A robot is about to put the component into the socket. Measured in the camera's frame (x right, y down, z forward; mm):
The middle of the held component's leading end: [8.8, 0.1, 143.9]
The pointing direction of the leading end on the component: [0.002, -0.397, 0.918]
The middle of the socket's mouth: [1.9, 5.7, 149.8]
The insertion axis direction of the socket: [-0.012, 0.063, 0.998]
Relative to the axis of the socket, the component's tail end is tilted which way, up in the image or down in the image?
Down
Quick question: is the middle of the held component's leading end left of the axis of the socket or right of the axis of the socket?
Right
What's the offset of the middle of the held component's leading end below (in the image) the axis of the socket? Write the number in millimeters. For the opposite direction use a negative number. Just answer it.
-5.1
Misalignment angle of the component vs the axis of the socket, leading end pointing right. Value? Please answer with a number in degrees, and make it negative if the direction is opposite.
1
